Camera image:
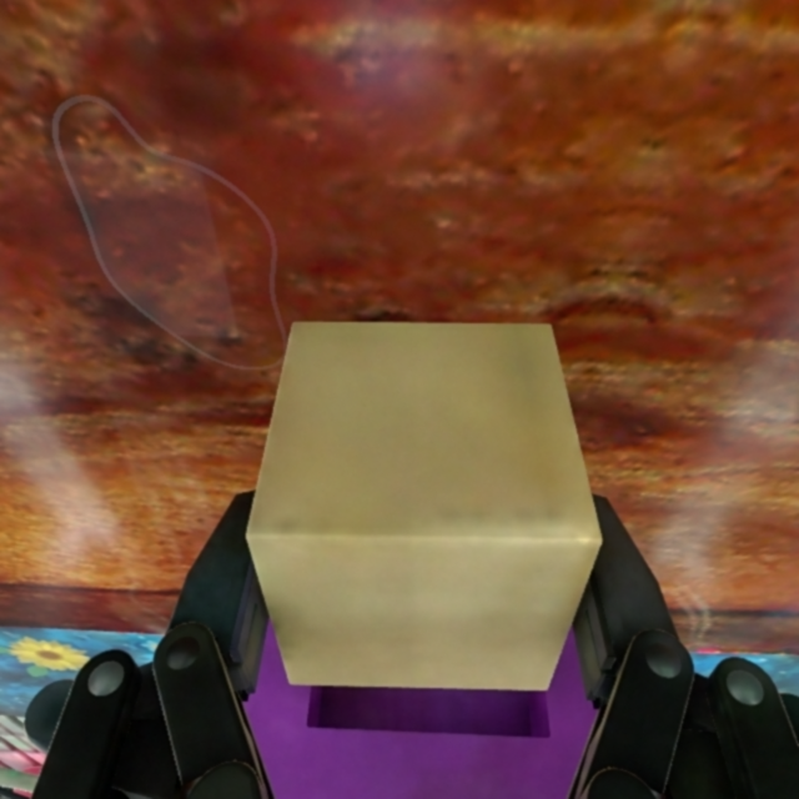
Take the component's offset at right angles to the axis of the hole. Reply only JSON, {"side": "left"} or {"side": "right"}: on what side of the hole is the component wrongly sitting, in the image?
{"side": "left"}
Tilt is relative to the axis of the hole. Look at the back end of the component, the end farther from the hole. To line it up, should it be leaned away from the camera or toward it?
Toward it
